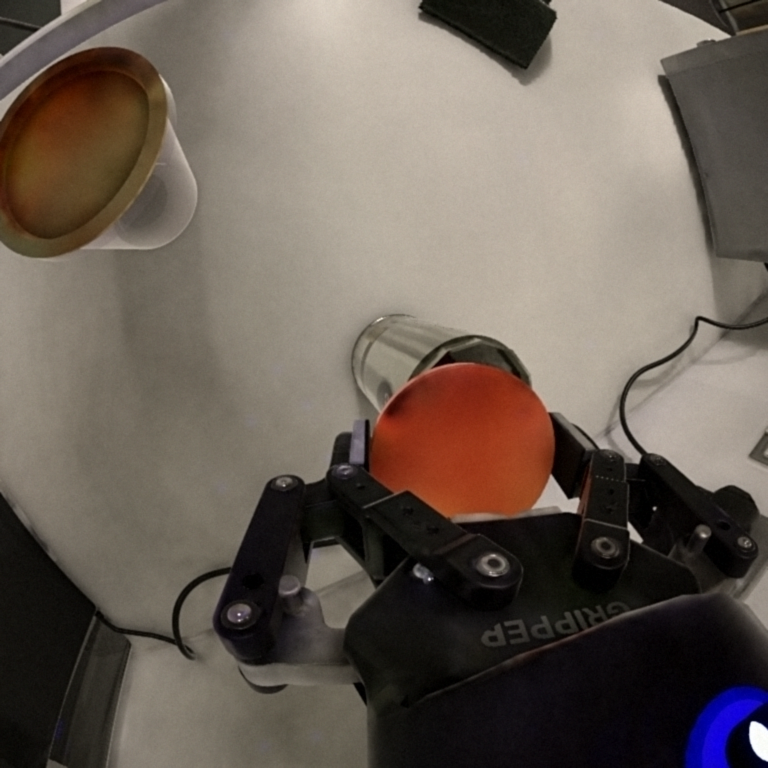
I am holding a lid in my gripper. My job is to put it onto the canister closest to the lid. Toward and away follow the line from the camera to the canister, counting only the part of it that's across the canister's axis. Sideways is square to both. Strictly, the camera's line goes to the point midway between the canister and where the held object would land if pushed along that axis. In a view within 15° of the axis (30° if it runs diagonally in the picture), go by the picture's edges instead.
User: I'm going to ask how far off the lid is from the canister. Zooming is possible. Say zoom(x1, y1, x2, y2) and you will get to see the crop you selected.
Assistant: zoom(260, 280, 590, 610)
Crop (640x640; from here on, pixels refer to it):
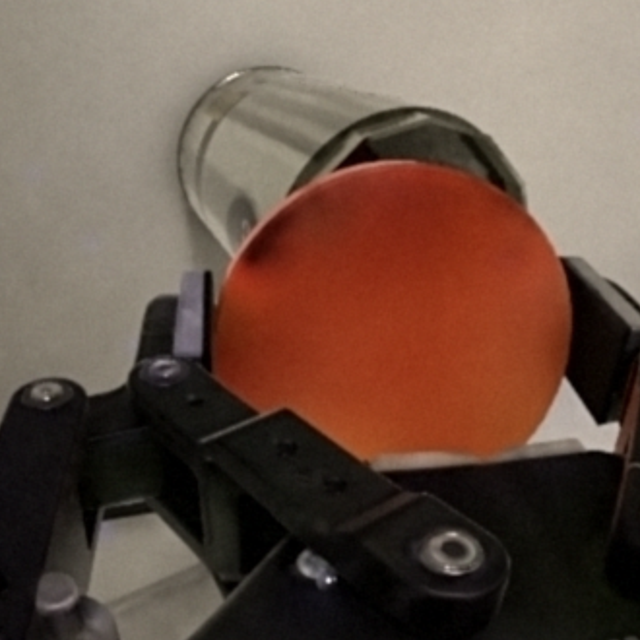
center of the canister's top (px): (420, 256)
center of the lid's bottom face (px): (390, 338)
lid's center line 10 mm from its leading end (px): (401, 354)
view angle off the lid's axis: 23°
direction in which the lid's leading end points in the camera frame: [-0.02, -0.15, 0.99]

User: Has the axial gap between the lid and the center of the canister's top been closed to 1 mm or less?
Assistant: no
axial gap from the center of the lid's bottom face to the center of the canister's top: 25 mm
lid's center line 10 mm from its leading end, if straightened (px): (411, 358)
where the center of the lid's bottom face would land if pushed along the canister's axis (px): (345, 297)

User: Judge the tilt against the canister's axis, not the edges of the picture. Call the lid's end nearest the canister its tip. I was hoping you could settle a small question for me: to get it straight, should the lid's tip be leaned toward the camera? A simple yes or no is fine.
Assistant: Yes

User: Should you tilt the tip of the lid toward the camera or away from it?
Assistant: toward

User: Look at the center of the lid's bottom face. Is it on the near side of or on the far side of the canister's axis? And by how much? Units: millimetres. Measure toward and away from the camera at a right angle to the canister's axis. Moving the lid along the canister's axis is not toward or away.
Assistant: 10 mm to the near side

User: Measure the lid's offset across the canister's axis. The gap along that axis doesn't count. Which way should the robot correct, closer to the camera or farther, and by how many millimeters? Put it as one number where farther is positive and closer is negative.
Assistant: +10 mm

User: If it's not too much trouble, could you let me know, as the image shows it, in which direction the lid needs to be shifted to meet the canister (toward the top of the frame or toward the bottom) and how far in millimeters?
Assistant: Toward the top of the frame, 19 mm

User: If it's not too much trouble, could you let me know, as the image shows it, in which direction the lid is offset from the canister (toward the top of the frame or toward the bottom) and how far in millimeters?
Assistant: Toward the bottom of the frame, 19 mm
